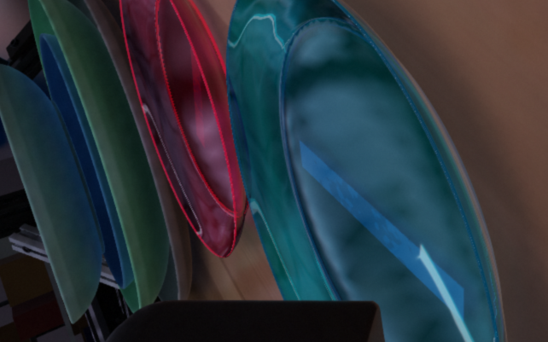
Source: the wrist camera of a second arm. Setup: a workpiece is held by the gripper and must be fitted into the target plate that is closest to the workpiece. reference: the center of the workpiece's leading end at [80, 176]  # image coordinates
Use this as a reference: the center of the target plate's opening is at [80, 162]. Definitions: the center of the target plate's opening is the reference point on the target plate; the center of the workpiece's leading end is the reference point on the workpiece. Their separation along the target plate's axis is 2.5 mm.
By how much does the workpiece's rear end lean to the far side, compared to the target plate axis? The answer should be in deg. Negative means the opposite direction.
+0.5
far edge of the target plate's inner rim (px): [72, 165]
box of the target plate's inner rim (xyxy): [39, 36, 124, 284]
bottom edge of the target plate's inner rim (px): [121, 284]
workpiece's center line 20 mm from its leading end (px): [50, 186]
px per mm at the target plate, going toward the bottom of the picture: 1.3
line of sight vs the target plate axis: 86.1°
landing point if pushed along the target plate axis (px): [84, 175]
